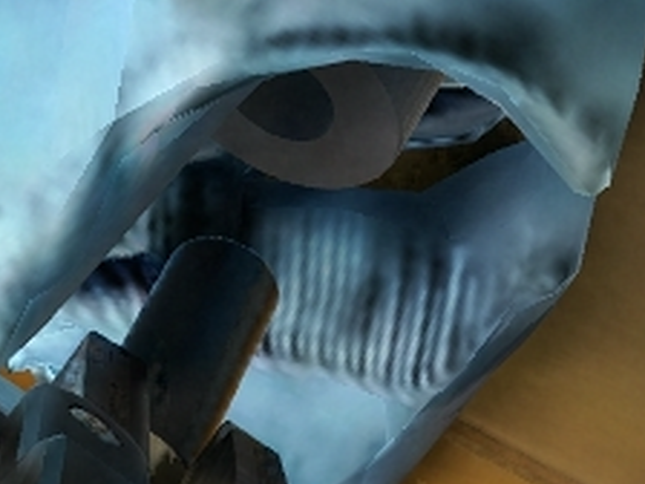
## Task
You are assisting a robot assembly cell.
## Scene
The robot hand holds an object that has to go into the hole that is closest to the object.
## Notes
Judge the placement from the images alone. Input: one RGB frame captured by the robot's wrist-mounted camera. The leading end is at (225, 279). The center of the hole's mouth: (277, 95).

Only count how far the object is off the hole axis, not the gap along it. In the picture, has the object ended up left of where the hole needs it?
No

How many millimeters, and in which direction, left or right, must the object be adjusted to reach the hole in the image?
7 mm, left

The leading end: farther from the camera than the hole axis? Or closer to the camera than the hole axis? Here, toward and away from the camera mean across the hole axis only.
closer

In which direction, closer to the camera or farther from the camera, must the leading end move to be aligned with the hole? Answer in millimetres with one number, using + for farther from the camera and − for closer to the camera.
3

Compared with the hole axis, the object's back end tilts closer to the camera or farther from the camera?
closer

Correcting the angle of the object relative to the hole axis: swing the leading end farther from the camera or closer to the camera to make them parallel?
closer

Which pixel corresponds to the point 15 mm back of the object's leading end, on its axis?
(181, 363)

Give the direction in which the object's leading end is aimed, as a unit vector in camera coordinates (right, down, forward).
[0.37, -0.64, 0.67]

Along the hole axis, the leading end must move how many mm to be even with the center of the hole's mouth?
28 mm

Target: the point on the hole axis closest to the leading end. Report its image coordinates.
(170, 258)

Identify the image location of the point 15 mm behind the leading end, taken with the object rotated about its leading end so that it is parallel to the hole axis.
(164, 375)

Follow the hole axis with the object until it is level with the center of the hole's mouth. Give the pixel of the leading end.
(329, 113)
